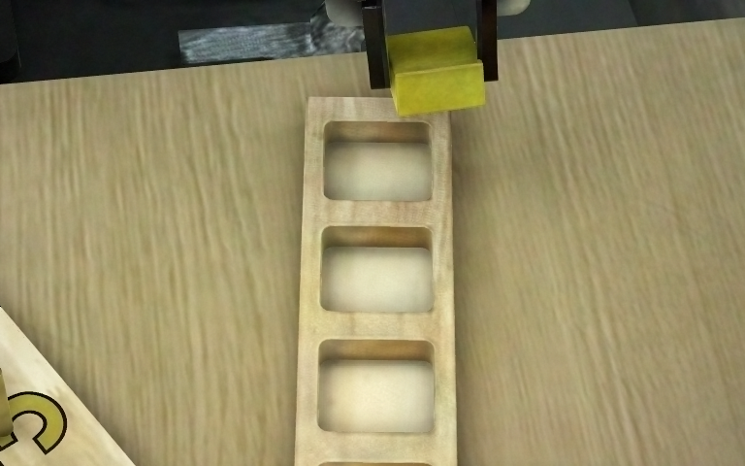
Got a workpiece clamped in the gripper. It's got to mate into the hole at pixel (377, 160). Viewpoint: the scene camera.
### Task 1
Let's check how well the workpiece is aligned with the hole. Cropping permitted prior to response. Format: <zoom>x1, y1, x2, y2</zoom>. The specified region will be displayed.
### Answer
<zoom>200, 0, 610, 410</zoom>
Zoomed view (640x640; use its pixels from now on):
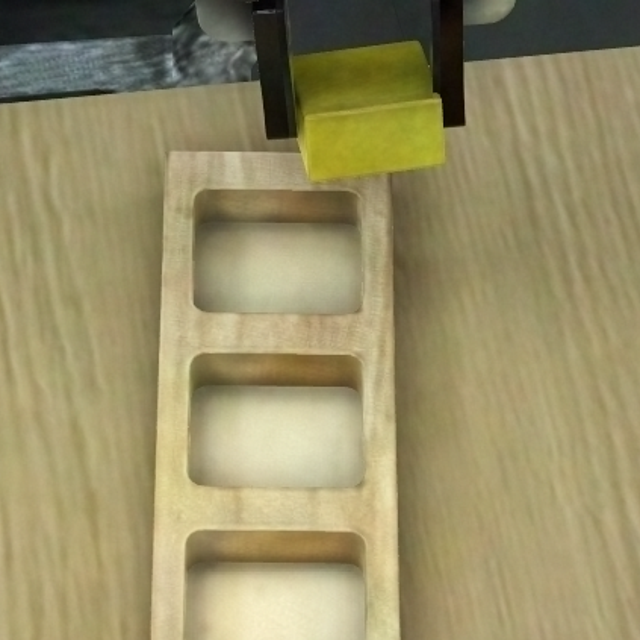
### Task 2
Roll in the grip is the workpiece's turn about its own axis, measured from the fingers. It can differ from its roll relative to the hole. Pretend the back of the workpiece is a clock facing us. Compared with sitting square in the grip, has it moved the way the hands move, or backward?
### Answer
It has moved backward, 7°.
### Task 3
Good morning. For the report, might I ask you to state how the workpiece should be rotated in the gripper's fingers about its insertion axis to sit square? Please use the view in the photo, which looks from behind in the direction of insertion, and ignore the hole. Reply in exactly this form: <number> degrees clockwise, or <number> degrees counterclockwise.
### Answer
7 degrees clockwise
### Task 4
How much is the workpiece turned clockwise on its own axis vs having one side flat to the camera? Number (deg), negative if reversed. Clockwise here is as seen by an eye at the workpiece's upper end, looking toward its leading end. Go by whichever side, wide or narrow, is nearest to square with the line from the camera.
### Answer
-7
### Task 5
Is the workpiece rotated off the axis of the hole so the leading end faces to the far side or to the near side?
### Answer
near side
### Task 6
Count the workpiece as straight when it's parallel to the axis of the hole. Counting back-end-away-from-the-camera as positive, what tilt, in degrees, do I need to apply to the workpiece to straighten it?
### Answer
-18 degrees
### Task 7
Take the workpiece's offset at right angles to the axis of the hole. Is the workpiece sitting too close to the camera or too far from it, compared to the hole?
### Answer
Too far
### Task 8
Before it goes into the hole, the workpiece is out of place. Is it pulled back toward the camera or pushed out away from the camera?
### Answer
Pushed out
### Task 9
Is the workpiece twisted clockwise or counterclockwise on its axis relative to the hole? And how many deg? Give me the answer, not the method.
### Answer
9° counterclockwise
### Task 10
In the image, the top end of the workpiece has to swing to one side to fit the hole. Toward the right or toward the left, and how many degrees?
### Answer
Toward the right, 5°
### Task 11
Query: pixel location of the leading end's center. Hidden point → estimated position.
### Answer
(367, 144)
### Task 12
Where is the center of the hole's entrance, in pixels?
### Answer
(277, 250)
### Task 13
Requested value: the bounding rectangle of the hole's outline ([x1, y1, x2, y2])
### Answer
[189, 187, 362, 314]
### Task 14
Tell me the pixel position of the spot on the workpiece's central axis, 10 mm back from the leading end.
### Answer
(364, 105)
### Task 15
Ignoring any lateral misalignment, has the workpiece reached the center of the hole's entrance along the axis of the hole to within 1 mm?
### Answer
no
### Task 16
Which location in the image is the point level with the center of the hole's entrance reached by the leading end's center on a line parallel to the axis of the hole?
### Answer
(364, 225)
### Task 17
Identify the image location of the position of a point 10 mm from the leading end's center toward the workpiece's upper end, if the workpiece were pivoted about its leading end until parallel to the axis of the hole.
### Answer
(368, 113)
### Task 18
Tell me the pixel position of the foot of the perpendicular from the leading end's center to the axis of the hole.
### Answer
(277, 168)
